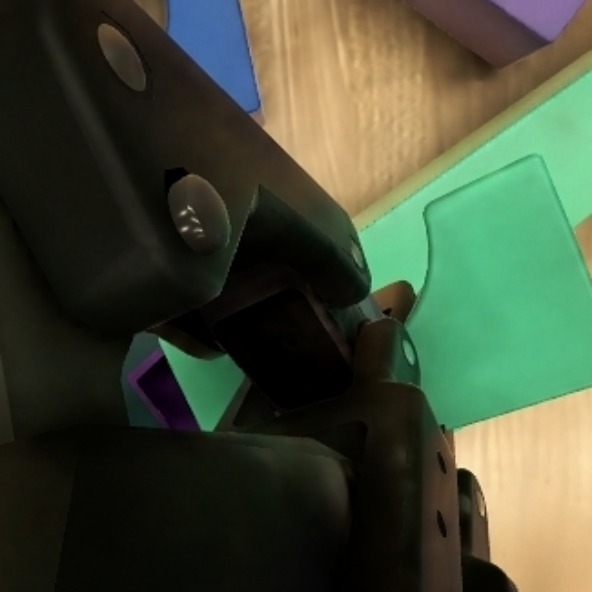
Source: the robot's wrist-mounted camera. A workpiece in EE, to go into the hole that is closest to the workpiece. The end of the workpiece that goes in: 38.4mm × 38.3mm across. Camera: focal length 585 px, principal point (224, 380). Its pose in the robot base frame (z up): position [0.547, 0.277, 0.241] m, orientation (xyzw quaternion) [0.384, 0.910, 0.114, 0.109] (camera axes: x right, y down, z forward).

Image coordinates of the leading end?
(222, 390)

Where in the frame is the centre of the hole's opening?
(210, 409)

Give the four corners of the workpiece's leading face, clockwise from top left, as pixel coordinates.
(150, 336), (219, 305), (277, 430), (225, 494)

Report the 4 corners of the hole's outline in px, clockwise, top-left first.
(134, 381), (192, 328), (269, 431), (232, 506)

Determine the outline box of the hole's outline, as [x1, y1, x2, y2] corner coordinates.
[134, 328, 269, 506]

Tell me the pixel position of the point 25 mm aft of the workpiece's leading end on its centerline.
(315, 354)

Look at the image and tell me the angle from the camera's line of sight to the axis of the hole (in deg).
59

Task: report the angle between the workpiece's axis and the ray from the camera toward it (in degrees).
63

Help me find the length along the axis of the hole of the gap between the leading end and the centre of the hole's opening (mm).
13.7

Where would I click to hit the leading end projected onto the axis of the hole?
(249, 386)

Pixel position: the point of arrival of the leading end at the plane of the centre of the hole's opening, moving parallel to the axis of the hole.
(181, 415)

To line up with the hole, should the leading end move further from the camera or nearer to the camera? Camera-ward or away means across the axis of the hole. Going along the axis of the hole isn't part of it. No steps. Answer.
further

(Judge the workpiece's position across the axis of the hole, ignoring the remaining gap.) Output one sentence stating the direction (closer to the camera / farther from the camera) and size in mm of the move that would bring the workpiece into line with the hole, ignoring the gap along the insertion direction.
Move it 13.6 mm farther from the camera.

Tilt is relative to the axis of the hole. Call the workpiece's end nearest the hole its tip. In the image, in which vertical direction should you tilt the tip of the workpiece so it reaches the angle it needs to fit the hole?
Down

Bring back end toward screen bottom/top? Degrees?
Toward screen top, 9°

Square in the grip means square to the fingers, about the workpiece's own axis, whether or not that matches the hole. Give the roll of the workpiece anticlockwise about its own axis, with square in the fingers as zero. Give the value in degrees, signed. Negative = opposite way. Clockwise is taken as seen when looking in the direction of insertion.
-10

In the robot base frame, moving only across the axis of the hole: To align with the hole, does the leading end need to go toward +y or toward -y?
+y

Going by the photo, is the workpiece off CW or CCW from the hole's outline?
It's off 8° CW.

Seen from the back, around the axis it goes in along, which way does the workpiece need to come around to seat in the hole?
Counterclockwise

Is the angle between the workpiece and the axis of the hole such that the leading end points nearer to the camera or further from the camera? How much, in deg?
1° nearer

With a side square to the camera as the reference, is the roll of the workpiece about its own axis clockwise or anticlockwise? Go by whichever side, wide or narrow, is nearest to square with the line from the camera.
anticlockwise

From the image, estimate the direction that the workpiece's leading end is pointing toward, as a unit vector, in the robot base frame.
[0.92, -0.32, -0.24]

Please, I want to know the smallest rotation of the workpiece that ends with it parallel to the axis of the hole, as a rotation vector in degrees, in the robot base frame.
[2, -1, 9]

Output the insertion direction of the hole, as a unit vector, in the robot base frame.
[0.96, -0.17, -0.23]
